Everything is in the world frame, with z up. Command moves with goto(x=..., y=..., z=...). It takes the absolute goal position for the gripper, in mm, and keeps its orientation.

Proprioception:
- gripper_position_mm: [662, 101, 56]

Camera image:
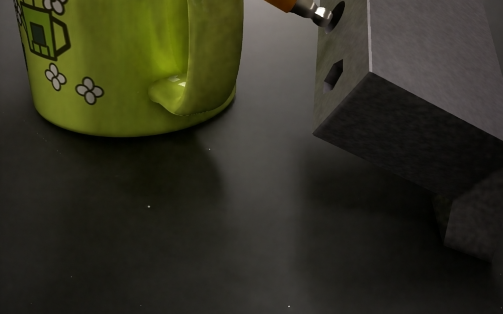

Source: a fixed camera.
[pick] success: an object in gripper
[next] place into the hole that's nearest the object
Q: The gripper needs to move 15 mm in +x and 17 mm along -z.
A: goto(x=677, y=101, z=39)
